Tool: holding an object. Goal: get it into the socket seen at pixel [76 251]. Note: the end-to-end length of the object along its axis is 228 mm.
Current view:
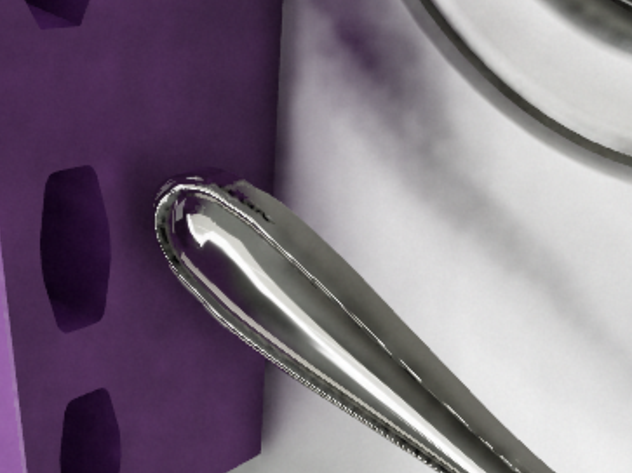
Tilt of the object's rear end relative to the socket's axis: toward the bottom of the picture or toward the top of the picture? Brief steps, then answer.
Leading end at [164, 193]
50 mm back along its center line: [439, 421]
If it were straight, that would be at [461, 331]
The difference has a component of 90.6 px toward the bottom of the picture
At about 7.25 px/mm, that's 90.6 / 7.25 = 12.5 mm
Its rear end leans asin(12.5 / 50) = 14° that way, so its leading end points toward the top of the picture
=> Down
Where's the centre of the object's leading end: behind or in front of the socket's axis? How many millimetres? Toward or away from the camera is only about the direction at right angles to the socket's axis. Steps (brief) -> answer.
Leading end at [164, 193], socket at [76, 251]
Gap along the axis ≈ 3.0 mm
Pushed straight in, it lands at [147, 186]
Its miss has a component of 43.3 px away from the viewer
Scale that way ≈ 5.46 px/mm
Offset = 43.3 / 5.46 = 7.9 mm
=> 7.9 mm behind
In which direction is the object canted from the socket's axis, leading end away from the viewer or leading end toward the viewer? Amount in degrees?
13° toward
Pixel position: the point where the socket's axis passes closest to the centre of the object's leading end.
[94, 260]
